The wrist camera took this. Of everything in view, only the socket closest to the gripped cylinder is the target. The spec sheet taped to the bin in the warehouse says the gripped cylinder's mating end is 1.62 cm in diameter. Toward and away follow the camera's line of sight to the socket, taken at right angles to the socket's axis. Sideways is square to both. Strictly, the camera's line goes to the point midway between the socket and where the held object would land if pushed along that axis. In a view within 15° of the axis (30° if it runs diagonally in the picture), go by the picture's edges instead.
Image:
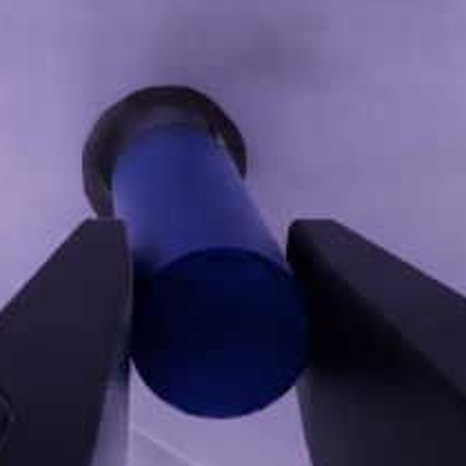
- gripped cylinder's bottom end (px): (173, 181)
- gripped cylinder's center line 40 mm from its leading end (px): (207, 293)
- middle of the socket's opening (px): (163, 168)
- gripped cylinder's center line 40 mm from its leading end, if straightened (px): (215, 293)
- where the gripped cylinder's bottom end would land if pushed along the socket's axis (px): (171, 178)
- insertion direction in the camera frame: [0.01, -0.23, 0.97]
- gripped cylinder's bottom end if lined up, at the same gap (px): (165, 172)
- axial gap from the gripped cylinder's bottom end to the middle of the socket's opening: 2.0 mm
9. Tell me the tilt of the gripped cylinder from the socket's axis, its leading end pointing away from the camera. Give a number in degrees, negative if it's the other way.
0.4
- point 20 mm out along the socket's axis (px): (179, 213)
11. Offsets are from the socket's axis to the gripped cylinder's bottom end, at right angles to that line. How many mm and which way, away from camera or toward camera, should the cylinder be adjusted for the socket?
1.5 mm toward the camera.
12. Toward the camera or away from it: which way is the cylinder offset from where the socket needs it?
Away
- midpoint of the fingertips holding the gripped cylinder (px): (187, 268)
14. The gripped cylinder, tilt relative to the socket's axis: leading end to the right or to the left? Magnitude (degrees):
right, 1.0°
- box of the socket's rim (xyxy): [99, 106, 228, 230]
